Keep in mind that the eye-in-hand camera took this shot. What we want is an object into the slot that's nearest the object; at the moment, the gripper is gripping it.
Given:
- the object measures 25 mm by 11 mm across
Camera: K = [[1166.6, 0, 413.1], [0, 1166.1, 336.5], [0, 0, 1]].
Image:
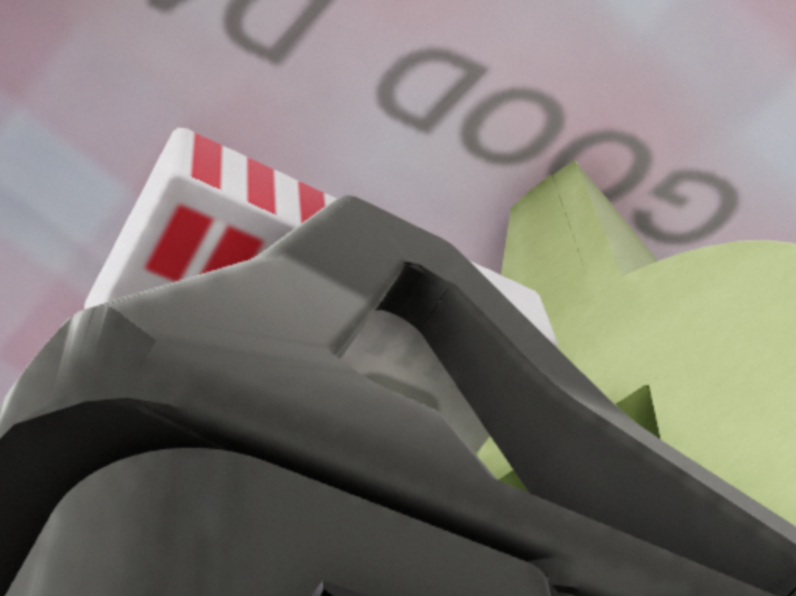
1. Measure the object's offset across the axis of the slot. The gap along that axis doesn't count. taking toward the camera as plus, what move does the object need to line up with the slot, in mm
-0.7 mm

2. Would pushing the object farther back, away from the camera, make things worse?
No

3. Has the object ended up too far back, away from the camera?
No

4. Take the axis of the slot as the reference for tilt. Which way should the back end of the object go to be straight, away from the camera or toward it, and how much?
Away from the camera, 5 degrees.

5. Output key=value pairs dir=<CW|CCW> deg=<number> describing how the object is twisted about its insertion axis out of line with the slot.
dir=CCW deg=2

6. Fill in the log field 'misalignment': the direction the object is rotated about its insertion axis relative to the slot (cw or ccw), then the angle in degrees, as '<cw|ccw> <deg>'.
ccw 2

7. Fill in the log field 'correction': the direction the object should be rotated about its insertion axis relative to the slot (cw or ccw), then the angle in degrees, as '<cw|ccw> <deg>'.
cw 2

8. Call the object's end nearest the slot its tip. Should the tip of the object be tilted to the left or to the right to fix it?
The tip should be tilted to the left.
